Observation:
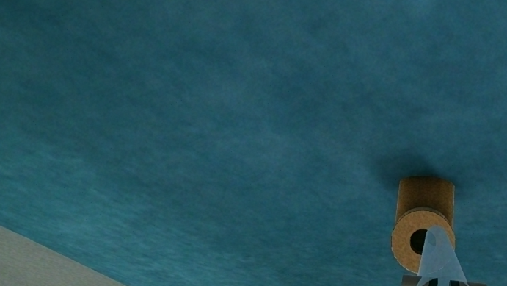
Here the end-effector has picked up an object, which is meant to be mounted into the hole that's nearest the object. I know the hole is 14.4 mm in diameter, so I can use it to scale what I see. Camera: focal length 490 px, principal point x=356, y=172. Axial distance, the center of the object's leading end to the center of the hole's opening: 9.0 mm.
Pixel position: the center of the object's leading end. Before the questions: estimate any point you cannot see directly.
x=436, y=235
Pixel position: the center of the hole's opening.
x=422, y=242
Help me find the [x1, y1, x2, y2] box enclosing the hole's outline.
[409, 229, 436, 255]
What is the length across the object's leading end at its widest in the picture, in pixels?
21 px
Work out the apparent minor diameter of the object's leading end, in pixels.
20 px
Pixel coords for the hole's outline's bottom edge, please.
x=422, y=255
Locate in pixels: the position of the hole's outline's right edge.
x=436, y=242
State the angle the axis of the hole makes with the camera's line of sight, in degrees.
7.6°
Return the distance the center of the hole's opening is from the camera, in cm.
27.6 cm
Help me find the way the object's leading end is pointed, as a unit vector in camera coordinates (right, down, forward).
[0.15, 0.06, 0.99]
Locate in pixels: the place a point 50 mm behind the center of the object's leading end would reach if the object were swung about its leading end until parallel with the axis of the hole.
x=439, y=249
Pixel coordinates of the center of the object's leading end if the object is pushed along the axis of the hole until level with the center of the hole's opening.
x=436, y=233
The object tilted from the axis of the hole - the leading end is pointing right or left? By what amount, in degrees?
Right, 1.0°
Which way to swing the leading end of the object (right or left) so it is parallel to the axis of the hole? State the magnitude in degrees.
Left, 1.0°
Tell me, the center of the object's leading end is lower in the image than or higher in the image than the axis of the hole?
Higher
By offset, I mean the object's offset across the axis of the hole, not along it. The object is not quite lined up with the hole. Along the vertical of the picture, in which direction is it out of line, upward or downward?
Upward
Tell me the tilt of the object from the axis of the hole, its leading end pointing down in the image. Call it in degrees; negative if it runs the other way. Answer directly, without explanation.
3.0
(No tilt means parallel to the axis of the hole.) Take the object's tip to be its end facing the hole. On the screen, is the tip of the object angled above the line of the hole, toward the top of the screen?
No
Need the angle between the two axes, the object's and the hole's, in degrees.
3.1°
